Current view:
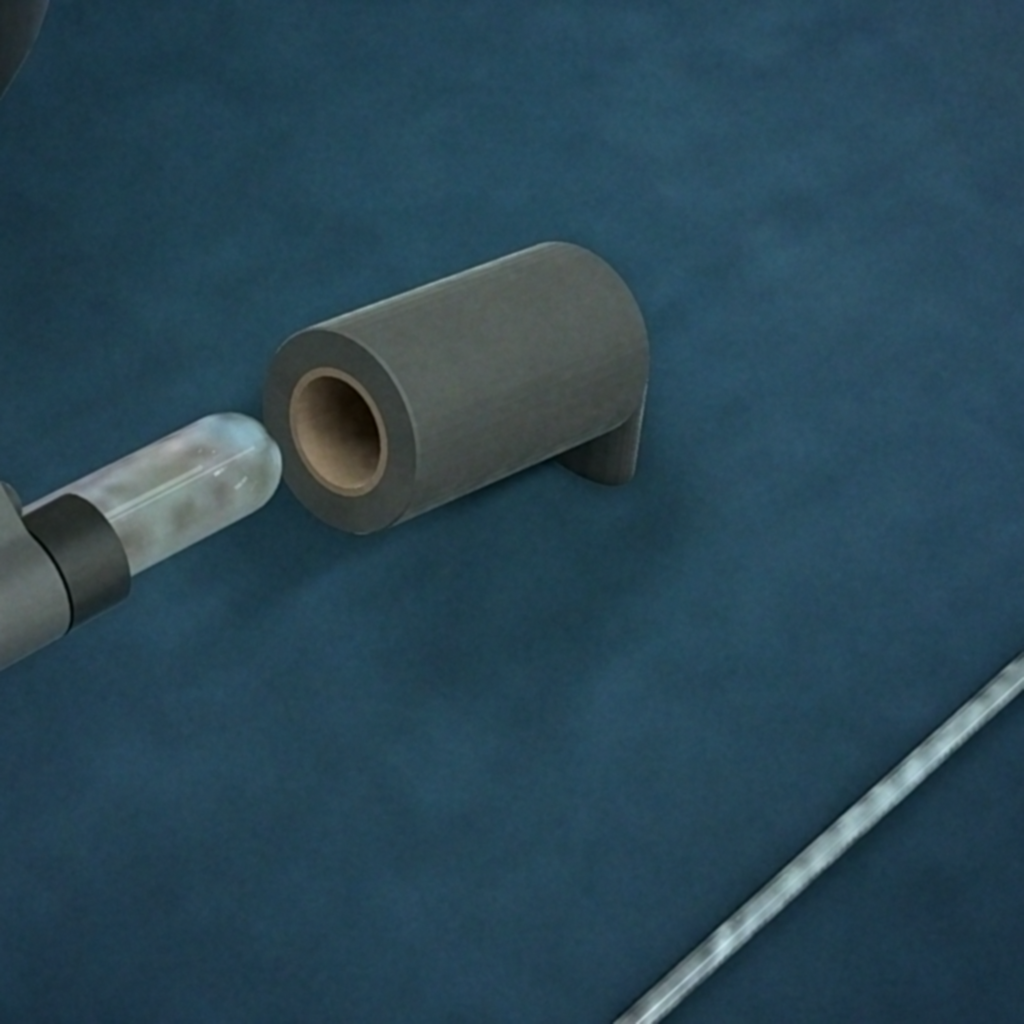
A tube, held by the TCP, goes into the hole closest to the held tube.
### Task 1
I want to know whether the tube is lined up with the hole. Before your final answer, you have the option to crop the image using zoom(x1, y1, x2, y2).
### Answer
zoom(70, 250, 440, 620)
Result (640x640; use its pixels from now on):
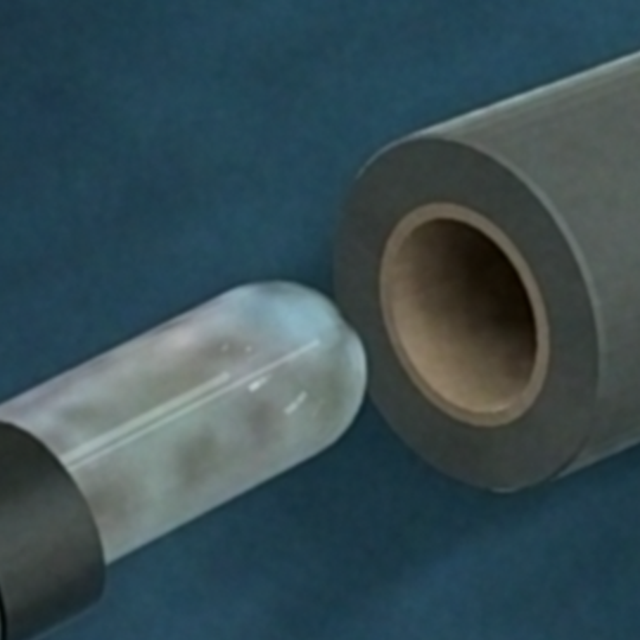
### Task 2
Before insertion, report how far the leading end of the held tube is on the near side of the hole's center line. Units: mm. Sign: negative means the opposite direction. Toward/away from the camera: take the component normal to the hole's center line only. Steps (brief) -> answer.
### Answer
Leading end at (342, 337), hole at (463, 315)
Gap along the axis ≈ 12.3 mm
Pushed straight in, it lands at (443, 297)
Its miss has a component of 11.8 px to the far side
Scale that way ≈ 7.88 px/mm
Offset = 11.8 / 7.88 = 1.5 mm
Final answer: -1.5
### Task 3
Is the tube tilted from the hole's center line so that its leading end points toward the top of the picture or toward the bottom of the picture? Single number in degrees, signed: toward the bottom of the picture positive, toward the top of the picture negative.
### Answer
-5
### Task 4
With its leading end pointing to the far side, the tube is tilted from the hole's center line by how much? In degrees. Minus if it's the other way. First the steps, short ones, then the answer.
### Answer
Leading end at (342, 337)
20 mm back along its center line: (159, 430)
If it were straight, that would be at (168, 405)
The difference has a component of 19.4 px to the far side
At about 7.75 px/mm, that's 19.4 / 7.75 = 2.5 mm
Its back end leans asin(2.5 / 20) = 7° that way, so its leading end points to the near side
Final answer: -7
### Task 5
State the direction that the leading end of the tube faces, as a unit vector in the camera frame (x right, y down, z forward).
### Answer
[0.69, -0.39, 0.60]
